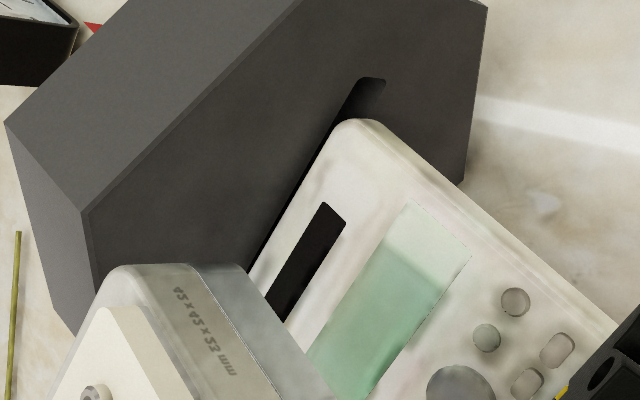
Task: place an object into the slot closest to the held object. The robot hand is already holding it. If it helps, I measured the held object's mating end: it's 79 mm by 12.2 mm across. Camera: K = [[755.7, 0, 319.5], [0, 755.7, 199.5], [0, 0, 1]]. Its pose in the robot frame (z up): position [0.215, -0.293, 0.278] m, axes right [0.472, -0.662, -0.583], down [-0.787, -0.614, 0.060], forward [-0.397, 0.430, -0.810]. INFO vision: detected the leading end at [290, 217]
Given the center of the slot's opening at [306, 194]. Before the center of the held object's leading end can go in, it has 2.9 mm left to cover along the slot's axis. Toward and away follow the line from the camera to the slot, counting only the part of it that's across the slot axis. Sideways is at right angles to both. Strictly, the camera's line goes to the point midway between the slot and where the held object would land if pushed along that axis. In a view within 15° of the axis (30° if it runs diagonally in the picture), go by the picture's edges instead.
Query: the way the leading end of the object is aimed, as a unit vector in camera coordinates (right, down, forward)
[-0.65, -0.63, 0.43]

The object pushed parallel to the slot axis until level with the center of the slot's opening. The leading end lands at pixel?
[283, 211]

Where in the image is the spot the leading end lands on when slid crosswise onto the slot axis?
[312, 200]

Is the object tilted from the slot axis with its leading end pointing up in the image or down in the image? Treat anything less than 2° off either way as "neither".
neither

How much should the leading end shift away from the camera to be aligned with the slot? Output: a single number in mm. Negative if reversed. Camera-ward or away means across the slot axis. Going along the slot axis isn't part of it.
3.0

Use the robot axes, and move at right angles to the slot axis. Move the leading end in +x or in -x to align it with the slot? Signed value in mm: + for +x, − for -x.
5.9

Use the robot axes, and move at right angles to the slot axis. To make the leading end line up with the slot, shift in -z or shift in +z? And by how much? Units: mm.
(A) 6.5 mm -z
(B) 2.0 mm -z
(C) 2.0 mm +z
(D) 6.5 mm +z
A

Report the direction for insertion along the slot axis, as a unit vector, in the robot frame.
[0.00, 1.00, 0.00]

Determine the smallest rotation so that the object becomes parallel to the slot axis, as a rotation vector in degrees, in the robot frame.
[1, 0, 1]

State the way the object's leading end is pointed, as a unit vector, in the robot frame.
[0.01, 1.00, -0.01]

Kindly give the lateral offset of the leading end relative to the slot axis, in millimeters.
8.8
